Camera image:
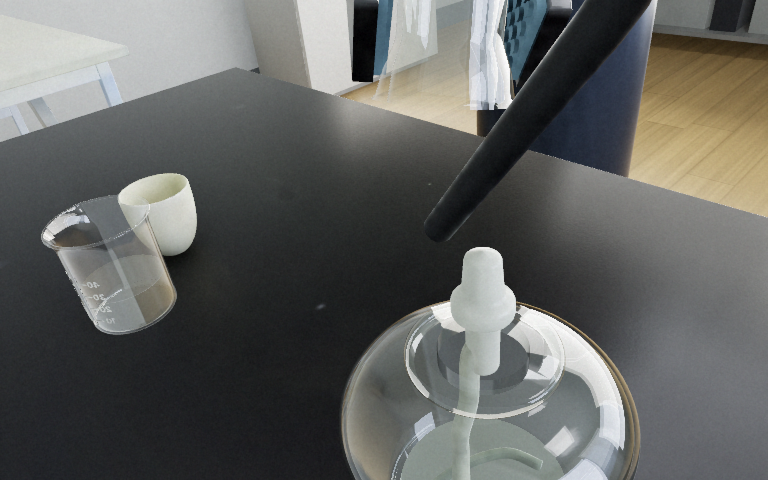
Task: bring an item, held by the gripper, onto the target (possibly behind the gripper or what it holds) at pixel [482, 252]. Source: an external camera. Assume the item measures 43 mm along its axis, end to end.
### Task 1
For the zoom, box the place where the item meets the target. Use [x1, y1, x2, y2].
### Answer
[240, 0, 660, 420]
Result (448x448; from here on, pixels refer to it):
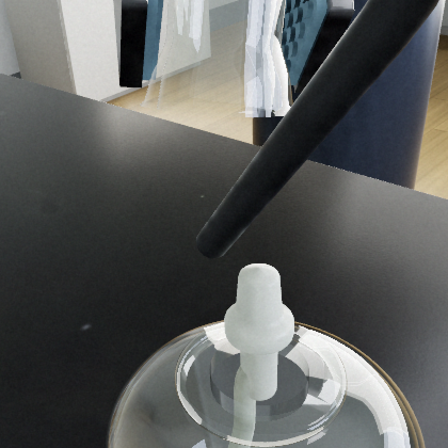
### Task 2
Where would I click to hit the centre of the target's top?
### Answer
(258, 269)
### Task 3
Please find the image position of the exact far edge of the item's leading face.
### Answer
(217, 106)
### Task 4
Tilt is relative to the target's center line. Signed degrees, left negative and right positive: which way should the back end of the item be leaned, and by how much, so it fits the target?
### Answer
-6°
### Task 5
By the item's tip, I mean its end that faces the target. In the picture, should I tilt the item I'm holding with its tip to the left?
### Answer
No
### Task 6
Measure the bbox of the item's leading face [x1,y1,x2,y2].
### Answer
[139, 104, 297, 119]
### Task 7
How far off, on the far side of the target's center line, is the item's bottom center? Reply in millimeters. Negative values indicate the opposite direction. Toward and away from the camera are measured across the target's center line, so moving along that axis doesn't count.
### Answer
7
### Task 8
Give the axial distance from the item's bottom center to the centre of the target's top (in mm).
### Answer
38
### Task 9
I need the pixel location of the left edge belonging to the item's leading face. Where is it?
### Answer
(140, 106)
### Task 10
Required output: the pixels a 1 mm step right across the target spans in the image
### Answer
4.2
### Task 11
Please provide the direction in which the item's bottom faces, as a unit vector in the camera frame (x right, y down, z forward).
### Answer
[-0.05, 0.95, 0.31]
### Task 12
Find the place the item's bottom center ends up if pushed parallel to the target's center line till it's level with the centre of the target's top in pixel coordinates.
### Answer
(223, 253)
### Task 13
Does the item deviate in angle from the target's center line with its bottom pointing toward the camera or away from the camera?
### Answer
Toward
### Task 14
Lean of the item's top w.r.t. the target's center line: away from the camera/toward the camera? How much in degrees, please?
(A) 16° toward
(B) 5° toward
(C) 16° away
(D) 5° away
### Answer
C
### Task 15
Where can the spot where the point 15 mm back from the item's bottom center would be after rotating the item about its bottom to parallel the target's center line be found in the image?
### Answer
(214, 41)
